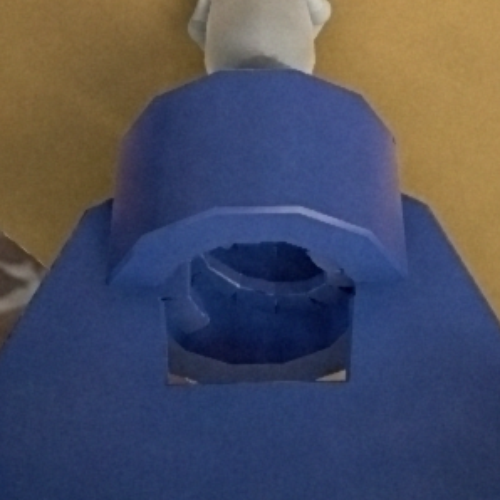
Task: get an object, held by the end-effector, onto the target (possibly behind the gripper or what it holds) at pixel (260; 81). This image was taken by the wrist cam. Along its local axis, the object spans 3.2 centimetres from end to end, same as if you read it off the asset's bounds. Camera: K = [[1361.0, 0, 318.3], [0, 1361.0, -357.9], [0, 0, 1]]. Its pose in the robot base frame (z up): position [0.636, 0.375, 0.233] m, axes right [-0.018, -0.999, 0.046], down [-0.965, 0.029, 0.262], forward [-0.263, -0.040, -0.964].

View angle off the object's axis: 52°
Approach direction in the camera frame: [-0.05, -0.26, 0.96]
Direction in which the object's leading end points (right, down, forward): [-0.03, -0.52, 0.85]
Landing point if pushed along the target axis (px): (257, 109)
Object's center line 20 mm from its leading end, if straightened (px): (259, 354)
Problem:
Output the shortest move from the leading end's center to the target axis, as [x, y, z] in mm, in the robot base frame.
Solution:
[2.6, -0.3, 0.0]
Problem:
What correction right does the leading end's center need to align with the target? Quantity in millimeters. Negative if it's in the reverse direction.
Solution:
0.2
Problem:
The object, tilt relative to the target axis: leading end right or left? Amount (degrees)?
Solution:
0°
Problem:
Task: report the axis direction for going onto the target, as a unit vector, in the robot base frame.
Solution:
[0.00, 0.00, -1.00]
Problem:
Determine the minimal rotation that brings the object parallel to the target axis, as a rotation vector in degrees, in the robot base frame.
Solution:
[1, 16, 0]
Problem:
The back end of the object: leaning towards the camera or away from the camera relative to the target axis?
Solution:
Away
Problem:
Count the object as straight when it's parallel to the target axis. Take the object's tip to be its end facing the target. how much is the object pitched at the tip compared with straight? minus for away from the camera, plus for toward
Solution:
+16°
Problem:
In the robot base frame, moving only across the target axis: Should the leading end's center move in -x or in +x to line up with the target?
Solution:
+x
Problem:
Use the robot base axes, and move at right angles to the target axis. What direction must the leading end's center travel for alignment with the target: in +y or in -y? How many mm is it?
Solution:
-y, 0.3 mm
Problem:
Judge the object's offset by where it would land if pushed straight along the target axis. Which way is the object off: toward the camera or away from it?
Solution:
Away from the camera, 2.6 mm.
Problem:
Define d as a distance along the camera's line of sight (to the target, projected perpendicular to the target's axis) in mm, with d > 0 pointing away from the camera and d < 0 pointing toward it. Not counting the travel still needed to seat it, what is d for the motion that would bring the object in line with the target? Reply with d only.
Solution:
-2.6
